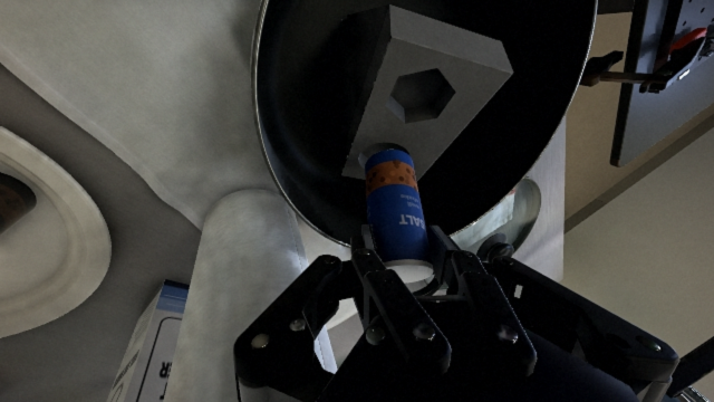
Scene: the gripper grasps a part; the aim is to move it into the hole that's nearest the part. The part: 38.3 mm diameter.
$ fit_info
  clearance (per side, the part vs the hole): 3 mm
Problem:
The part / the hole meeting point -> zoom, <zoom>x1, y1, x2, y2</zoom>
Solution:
<zoom>250, 60, 480, 290</zoom>
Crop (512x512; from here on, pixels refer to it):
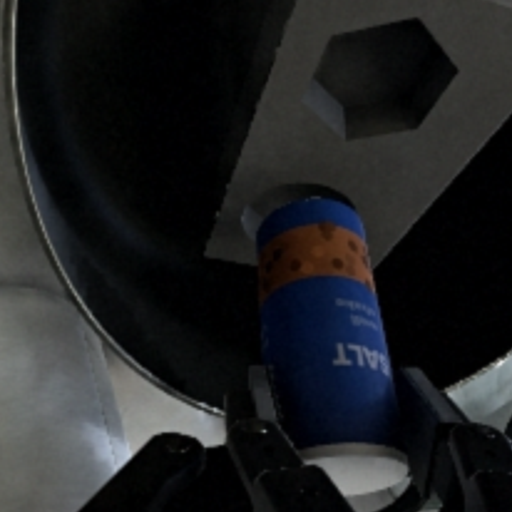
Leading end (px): (308, 234)
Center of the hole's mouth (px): (298, 221)
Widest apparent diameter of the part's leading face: 107 px
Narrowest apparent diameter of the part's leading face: 70 px
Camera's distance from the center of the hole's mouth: 22.2 cm
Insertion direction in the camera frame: [0.04, -0.88, 0.47]
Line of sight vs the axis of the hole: 52°
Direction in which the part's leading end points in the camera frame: [-0.02, -0.83, 0.55]
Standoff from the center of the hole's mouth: 13.4 mm
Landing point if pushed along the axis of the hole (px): (308, 205)
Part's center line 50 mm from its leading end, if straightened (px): (311, 361)
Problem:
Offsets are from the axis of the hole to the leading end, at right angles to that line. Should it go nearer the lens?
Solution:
No
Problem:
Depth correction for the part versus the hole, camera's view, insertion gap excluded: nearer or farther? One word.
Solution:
farther
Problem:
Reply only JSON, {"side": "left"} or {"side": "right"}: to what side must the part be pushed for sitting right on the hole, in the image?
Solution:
{"side": "left"}
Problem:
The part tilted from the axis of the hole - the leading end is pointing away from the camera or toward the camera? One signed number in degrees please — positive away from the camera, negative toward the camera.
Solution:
5
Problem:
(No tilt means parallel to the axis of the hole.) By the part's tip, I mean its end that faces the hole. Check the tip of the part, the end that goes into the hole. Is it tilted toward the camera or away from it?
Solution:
Away from it
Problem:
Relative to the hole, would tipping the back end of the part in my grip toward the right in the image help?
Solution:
No
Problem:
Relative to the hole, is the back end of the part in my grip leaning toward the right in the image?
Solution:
Yes
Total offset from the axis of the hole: 9.9 mm
